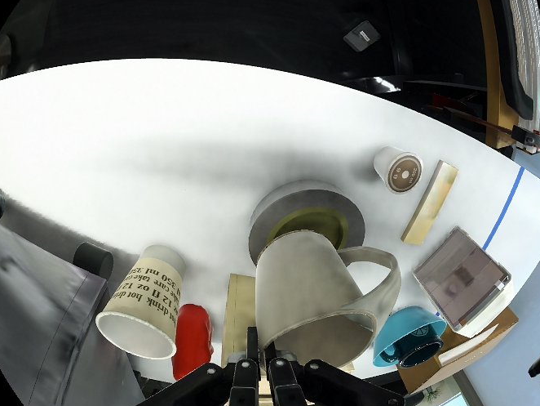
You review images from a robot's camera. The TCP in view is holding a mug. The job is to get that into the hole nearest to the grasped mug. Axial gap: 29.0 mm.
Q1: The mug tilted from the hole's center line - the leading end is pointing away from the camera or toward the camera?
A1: away
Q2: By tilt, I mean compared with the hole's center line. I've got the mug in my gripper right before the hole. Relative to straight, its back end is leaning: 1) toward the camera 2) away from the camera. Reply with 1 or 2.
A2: 1
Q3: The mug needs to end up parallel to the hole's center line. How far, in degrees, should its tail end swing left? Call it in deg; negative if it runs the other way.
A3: +1.3
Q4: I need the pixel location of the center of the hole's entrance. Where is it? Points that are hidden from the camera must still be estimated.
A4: [309, 244]
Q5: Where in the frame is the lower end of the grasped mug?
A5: [296, 264]
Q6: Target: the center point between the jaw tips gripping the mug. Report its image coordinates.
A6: [259, 336]
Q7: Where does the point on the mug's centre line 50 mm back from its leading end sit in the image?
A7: [306, 300]
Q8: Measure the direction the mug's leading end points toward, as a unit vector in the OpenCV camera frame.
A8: [-0.17, -0.39, 0.90]
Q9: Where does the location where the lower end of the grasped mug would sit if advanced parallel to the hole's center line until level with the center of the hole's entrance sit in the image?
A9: [292, 246]
